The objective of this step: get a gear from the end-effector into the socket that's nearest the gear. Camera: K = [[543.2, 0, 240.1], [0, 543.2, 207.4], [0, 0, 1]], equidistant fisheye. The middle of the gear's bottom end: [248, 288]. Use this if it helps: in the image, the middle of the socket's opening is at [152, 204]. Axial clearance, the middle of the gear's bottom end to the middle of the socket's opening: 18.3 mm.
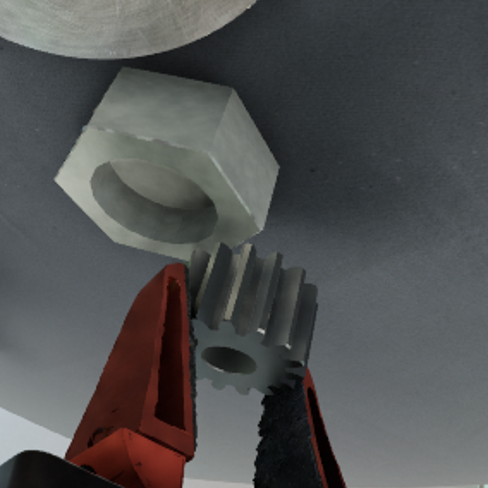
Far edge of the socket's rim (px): [147, 238]
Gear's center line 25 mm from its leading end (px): [229, 360]
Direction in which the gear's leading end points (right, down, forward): [0.23, -0.70, 0.67]
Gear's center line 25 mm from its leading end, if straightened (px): [228, 364]
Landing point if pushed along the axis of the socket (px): [262, 238]

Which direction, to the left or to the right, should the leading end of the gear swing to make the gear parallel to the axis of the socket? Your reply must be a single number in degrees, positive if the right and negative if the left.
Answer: -1.2

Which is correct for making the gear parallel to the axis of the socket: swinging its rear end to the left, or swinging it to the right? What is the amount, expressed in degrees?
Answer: Right, 1.2 deg

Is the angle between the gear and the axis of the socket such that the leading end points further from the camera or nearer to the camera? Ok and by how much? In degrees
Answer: Further, 7.1 deg
